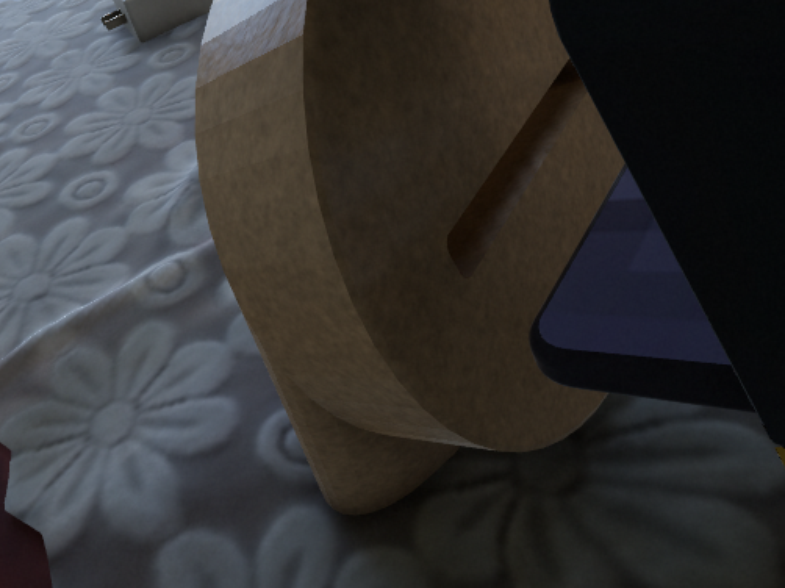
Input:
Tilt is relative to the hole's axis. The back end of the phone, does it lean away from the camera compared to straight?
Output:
Yes
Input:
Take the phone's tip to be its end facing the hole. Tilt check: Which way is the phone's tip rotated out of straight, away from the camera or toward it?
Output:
The tip is rotated 2° toward the camera.
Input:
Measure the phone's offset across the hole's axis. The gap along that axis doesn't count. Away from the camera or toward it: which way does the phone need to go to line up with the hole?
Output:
away
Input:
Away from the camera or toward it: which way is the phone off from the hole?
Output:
toward
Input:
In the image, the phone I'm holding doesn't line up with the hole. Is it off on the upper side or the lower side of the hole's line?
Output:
lower
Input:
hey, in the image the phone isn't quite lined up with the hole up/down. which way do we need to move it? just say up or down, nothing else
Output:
up
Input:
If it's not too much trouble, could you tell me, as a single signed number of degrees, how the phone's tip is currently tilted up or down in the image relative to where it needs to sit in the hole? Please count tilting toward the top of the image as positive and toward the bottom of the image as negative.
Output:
+6°
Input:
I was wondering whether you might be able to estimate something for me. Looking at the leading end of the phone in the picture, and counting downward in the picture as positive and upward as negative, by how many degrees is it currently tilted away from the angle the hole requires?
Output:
-6°
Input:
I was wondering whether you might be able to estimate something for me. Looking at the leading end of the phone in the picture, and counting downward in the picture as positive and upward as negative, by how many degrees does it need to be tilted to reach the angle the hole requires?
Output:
+6°
